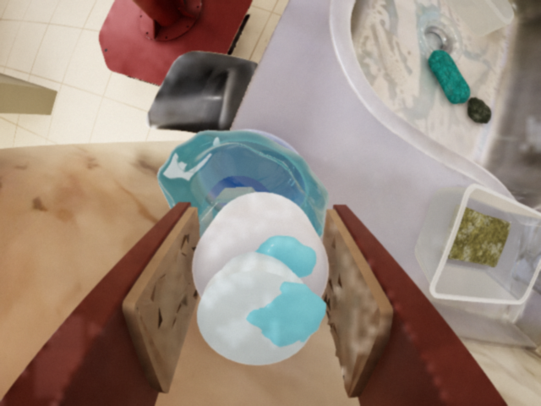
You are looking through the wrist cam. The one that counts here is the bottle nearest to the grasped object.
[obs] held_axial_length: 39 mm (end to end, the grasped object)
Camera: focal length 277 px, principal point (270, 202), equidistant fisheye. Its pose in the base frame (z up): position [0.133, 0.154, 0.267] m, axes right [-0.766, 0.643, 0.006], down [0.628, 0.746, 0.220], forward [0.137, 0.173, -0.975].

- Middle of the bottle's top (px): (233, 235)
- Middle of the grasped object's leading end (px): (261, 245)
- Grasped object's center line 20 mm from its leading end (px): (260, 275)
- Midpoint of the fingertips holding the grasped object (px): (261, 246)
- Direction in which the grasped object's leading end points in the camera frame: [-0.02, -0.18, 0.98]
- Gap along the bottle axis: 7.0 mm
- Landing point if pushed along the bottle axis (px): (262, 237)
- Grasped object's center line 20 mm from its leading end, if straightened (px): (259, 278)
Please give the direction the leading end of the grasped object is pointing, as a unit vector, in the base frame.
[0.03, 0.02, -1.00]
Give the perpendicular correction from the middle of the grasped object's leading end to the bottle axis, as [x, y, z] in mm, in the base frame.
[6.6, -6.2, 0.0]
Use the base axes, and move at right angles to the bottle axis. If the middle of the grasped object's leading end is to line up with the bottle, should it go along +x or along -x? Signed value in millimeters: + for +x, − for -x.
6.6
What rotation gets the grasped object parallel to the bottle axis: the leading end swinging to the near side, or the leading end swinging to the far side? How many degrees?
2 deg to the near side
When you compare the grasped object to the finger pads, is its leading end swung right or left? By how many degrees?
0 deg
